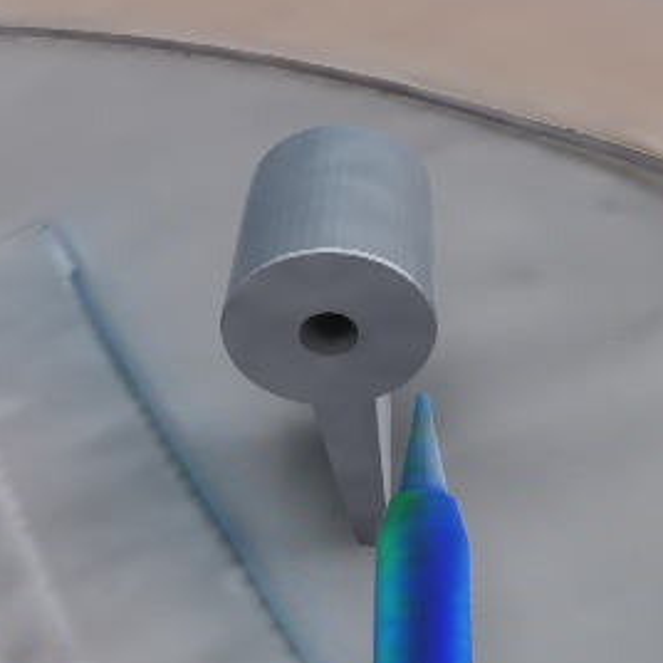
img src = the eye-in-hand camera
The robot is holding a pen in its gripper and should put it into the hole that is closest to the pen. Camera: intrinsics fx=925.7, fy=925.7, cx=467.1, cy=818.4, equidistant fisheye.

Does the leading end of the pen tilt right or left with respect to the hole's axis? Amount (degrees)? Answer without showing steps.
1° right
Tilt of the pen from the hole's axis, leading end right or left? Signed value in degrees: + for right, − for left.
+1
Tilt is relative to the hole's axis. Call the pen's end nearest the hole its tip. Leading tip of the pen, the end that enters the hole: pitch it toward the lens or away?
Away
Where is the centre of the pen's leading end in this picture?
(422, 396)
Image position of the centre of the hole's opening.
(328, 334)
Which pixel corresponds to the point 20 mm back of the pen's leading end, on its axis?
(422, 518)
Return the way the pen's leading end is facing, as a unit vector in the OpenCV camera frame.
[-0.02, -0.97, 0.25]
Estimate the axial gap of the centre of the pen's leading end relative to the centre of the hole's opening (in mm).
12
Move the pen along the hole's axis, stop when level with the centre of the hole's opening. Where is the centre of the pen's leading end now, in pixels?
(421, 336)
